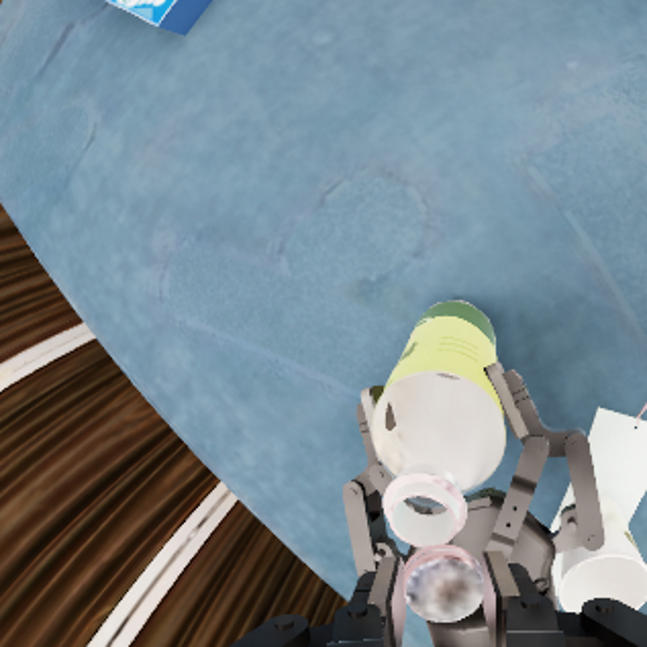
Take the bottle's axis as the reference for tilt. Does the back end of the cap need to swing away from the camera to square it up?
Yes

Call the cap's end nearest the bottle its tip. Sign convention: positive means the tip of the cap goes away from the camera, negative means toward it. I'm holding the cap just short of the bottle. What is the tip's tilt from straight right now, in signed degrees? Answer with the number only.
13

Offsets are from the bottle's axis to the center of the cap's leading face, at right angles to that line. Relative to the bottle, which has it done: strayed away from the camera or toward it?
away

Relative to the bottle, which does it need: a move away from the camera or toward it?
toward

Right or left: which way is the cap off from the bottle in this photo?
It's off to the right.

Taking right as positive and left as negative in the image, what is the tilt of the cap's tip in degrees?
-7°
